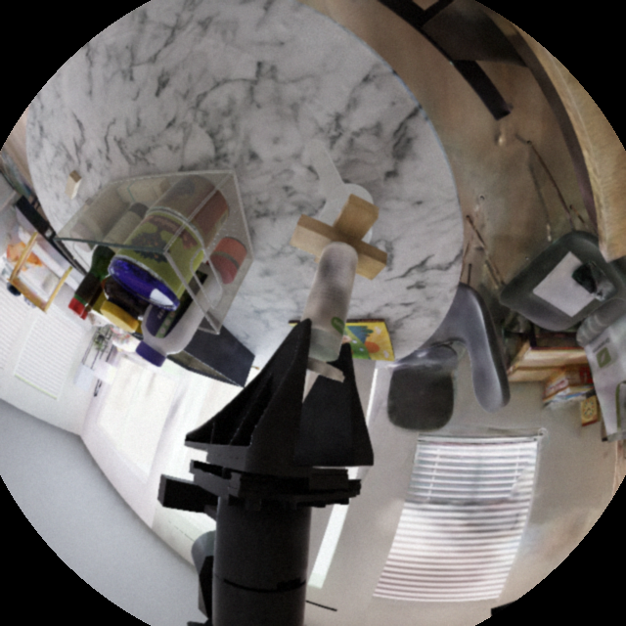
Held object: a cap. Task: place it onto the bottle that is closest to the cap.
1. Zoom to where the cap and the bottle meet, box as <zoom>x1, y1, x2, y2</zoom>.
<zoom>250, 320, 360, 430</zoom>
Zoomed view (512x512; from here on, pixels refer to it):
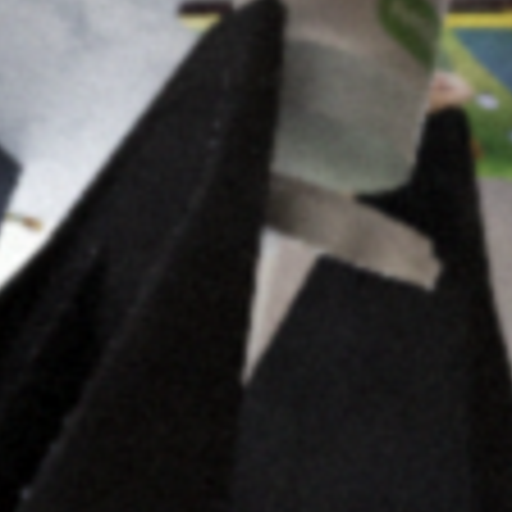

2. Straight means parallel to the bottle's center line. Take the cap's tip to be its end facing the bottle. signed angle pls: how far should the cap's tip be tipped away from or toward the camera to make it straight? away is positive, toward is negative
+11°

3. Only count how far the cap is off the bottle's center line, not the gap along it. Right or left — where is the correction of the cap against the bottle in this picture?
Left

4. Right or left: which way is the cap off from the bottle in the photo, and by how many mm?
Right, 3 mm

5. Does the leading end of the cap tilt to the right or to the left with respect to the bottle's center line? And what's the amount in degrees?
6° right

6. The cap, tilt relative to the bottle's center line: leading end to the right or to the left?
right
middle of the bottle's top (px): (303, 152)
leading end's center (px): (318, 198)
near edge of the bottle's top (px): (312, 112)
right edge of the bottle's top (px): (410, 179)
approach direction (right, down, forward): [0.24, -0.84, 0.48]
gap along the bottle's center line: 5 mm
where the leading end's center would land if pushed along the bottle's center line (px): (328, 163)
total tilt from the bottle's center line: 13°
